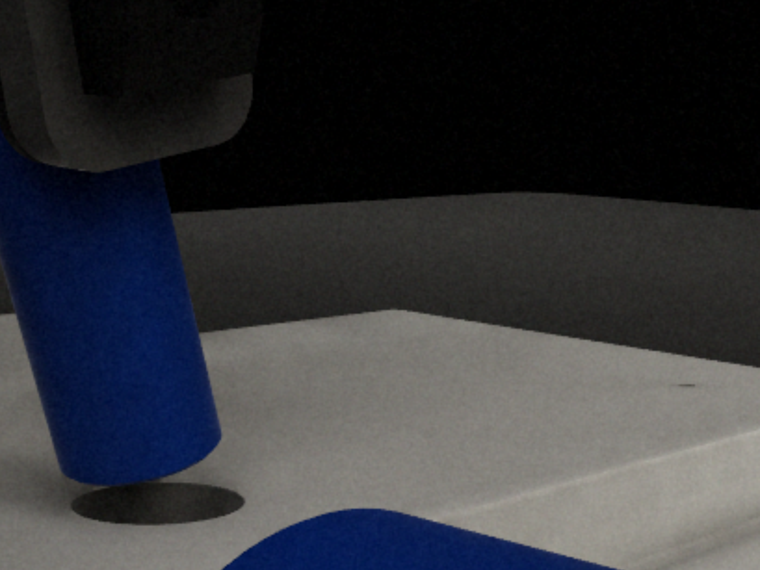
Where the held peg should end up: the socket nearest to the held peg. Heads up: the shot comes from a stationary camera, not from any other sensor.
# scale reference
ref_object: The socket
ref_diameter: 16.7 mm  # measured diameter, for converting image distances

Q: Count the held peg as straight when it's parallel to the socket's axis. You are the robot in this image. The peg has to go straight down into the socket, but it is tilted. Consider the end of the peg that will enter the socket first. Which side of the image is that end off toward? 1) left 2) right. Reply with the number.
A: 2
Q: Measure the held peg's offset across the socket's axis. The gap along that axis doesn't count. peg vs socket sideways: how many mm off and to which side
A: 1 mm, left
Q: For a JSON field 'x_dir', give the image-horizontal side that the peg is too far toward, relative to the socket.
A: left
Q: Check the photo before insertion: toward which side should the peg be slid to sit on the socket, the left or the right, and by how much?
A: The right, 1 mm
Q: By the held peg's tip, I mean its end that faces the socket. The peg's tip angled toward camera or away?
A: away
